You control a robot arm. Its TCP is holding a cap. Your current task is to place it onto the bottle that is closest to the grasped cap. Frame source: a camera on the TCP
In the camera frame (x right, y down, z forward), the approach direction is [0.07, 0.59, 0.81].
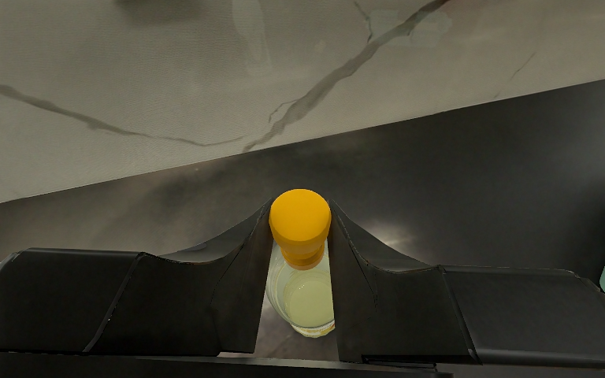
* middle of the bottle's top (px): (301, 239)
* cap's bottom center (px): (300, 226)
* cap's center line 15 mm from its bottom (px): (299, 214)
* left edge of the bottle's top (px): (281, 243)
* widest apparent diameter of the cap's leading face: 57 px
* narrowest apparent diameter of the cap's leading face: 53 px
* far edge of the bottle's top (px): (298, 221)
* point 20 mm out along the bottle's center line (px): (299, 226)
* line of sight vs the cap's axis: 24.2°
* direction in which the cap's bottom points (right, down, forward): [0.01, 0.55, 0.84]
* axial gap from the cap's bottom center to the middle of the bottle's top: 26.4 mm
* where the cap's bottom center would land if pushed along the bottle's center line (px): (303, 244)

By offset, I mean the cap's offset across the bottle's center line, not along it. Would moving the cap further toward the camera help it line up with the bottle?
No

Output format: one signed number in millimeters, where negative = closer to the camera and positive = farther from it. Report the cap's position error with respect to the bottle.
-3.4

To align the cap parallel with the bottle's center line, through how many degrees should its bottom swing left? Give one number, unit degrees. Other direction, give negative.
-3.0
